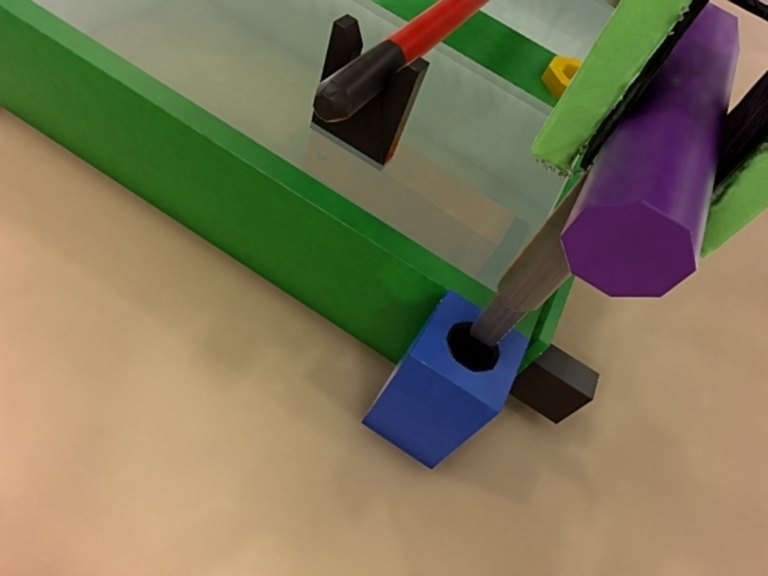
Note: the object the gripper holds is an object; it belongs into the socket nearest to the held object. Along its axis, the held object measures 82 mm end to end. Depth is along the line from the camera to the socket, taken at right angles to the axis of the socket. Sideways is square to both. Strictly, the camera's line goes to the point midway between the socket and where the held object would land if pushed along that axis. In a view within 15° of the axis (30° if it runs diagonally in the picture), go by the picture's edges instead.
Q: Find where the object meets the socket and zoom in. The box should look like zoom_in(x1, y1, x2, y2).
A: zoom_in(410, 250, 560, 400)
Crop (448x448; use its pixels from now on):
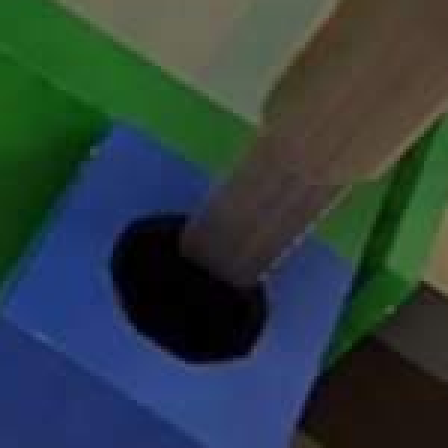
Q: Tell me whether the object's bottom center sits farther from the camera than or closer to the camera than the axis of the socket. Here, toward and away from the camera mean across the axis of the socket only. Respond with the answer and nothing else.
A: farther
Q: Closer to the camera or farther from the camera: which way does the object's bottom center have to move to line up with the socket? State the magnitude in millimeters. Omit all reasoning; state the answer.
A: 4.4 mm closer
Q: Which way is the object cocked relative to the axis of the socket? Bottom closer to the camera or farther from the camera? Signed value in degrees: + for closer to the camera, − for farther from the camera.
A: -4
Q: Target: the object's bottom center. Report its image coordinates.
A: (218,247)
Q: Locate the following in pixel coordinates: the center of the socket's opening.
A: (189,286)
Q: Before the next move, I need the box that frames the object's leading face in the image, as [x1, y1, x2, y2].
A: [172, 201, 263, 295]
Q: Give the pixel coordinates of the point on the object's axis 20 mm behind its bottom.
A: (316,137)
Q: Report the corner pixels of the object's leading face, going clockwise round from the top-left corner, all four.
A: (200,201), (263,241), (237,295), (172,254)
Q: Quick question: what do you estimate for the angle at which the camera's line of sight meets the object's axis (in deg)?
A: 38
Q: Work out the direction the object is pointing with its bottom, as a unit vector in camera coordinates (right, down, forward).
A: [-0.25, 0.53, 0.81]
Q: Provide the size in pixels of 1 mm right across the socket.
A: 11.0
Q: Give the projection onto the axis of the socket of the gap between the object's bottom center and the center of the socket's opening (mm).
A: 1.8
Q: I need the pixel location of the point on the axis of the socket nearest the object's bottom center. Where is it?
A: (197,277)
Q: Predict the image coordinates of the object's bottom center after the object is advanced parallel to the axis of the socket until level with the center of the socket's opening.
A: (210,257)
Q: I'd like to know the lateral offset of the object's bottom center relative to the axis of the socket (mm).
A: 4.5
